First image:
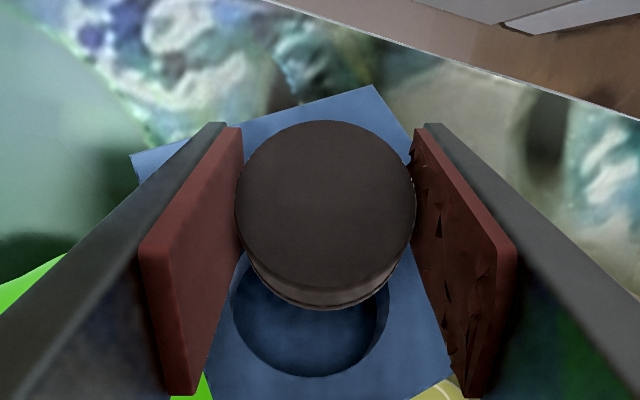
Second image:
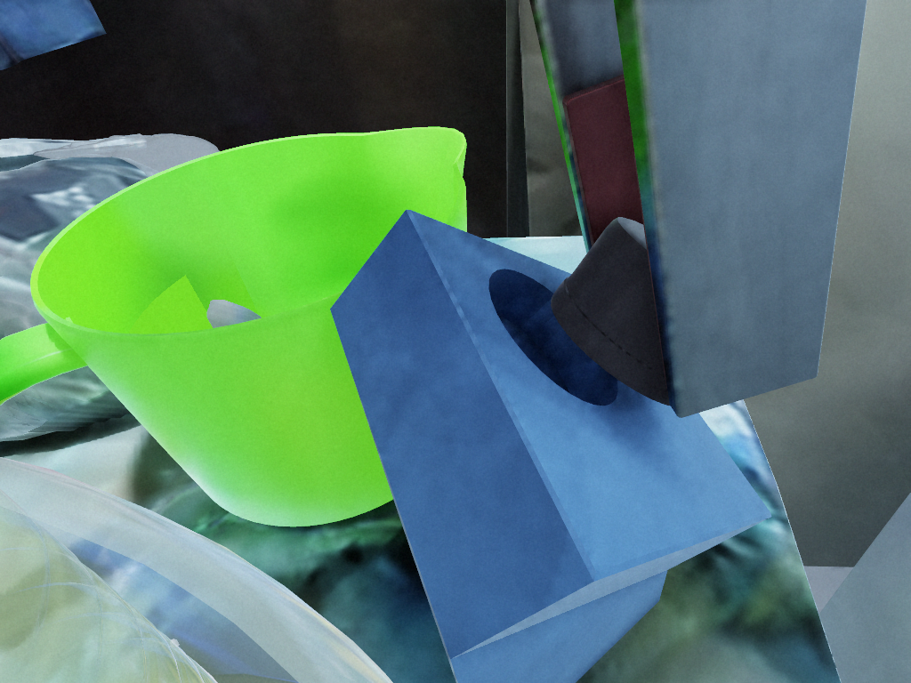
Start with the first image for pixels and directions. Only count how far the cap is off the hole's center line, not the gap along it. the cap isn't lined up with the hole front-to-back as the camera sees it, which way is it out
back, away from the camera
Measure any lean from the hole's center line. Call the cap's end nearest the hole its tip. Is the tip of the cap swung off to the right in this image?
Yes.
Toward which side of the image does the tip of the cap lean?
Right
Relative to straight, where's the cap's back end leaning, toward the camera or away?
It's leaning toward the camera.
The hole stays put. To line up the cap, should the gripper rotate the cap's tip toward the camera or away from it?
Rotate the tip 9.2° toward the camera.
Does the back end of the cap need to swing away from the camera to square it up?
Yes
